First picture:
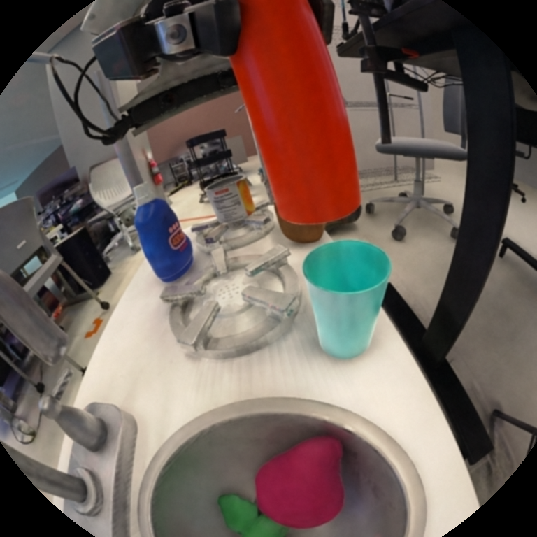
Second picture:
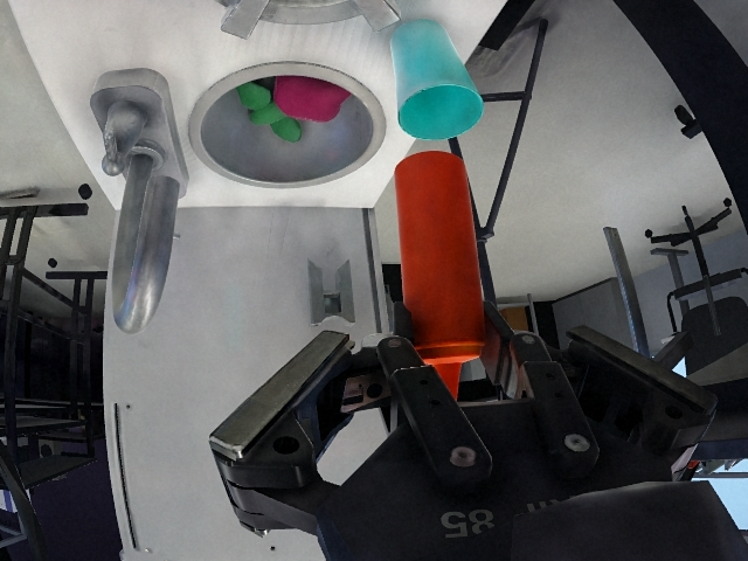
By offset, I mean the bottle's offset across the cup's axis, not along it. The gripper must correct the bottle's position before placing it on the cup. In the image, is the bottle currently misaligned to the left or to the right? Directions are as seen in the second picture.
To the left

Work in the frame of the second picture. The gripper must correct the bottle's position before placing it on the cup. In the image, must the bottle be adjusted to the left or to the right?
To the right

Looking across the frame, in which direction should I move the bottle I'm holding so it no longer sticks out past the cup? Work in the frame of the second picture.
To the right.

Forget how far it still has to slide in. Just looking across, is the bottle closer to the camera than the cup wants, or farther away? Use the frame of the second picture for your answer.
closer

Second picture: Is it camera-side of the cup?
Yes.

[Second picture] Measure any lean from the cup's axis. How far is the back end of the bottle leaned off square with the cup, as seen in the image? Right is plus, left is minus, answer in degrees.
-4°

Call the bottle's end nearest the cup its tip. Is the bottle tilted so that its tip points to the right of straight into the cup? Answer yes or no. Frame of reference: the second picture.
yes

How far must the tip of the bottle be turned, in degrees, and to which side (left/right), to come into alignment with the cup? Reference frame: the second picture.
4 degrees, left
